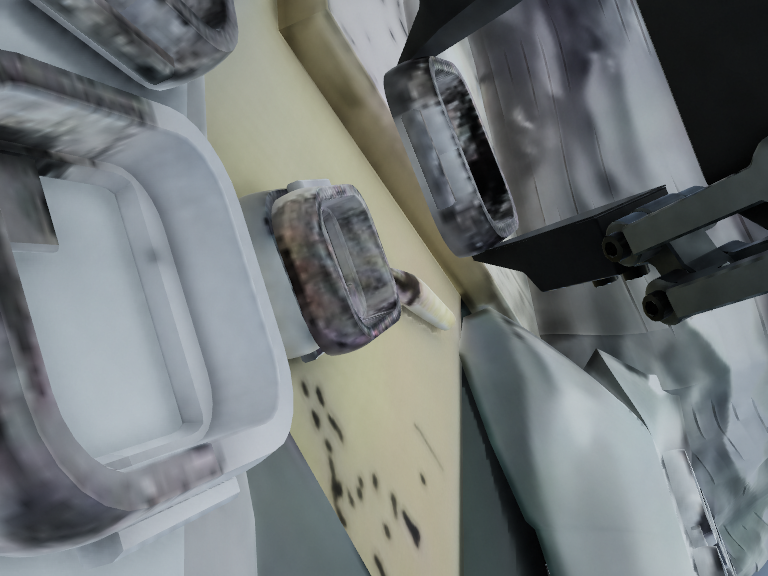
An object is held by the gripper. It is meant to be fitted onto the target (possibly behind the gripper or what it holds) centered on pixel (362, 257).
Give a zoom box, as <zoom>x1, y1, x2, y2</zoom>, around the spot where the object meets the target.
<zoom>120, 0, 560, 440</zoom>
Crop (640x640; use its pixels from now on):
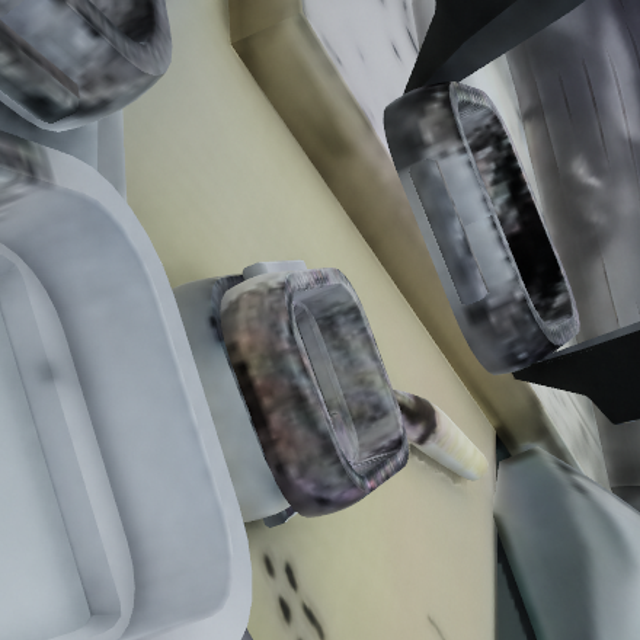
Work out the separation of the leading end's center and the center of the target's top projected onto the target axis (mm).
26.6 mm
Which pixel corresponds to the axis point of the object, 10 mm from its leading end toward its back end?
[510, 216]
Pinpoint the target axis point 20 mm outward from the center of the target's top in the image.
[453, 337]
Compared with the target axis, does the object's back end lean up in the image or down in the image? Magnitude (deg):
Up, 2.1 degrees
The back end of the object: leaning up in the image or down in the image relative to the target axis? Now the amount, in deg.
Up, 2.1 degrees
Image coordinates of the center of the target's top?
[352, 374]
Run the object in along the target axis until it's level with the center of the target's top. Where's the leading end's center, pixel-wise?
[323, 290]
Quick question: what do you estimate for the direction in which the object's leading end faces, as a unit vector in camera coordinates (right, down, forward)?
[-0.88, 0.34, 0.34]
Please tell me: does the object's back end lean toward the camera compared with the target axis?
Yes
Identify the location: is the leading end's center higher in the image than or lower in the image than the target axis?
Higher
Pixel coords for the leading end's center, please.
[458, 238]
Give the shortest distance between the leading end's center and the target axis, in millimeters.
16.1 mm
